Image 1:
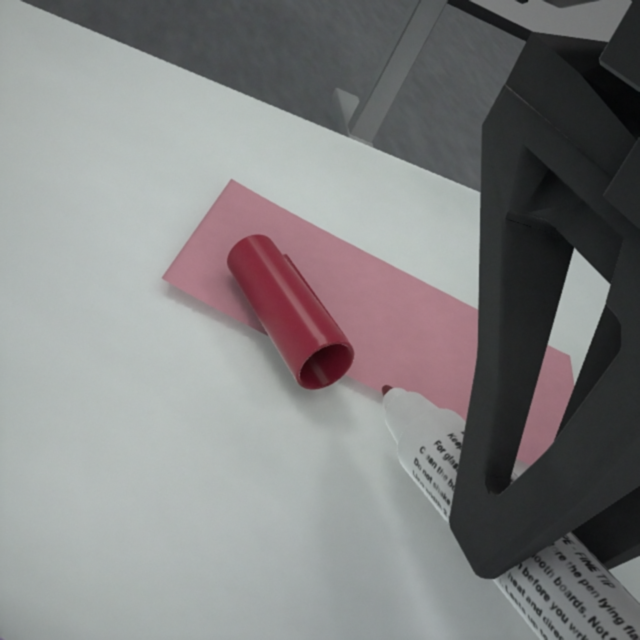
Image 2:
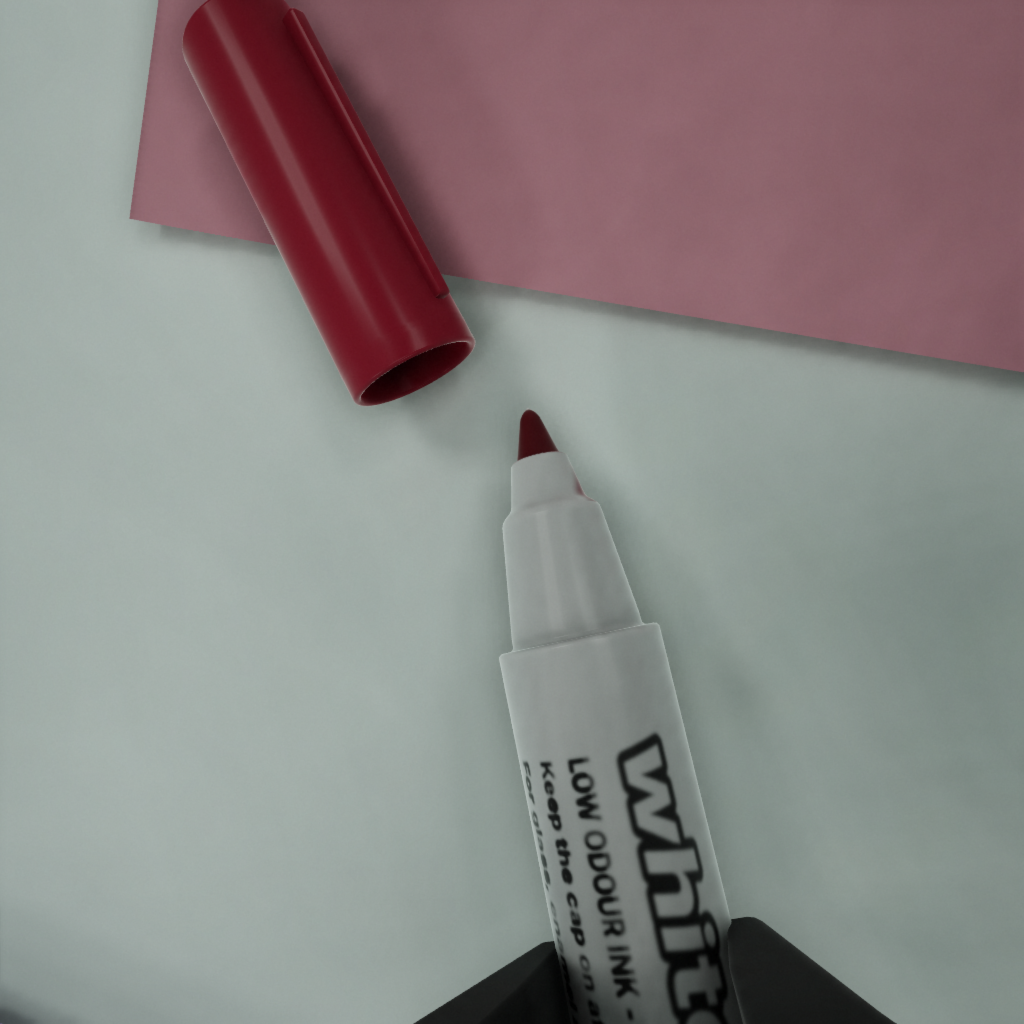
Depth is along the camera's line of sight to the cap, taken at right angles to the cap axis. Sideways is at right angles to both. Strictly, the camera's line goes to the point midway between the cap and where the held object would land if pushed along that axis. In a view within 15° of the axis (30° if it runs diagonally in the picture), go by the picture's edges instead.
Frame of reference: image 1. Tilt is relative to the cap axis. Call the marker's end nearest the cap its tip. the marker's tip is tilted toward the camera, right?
no
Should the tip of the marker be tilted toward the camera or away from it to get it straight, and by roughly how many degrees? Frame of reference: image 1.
Toward the camera, 19.1°
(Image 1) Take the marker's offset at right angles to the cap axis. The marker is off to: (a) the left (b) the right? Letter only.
b
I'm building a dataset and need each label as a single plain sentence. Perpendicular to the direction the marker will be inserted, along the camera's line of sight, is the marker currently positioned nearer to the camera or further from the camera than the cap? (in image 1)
It is positioned further from the camera.
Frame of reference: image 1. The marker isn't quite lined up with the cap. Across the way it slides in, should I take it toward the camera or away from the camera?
toward
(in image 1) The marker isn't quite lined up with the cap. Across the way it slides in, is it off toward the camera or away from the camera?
away
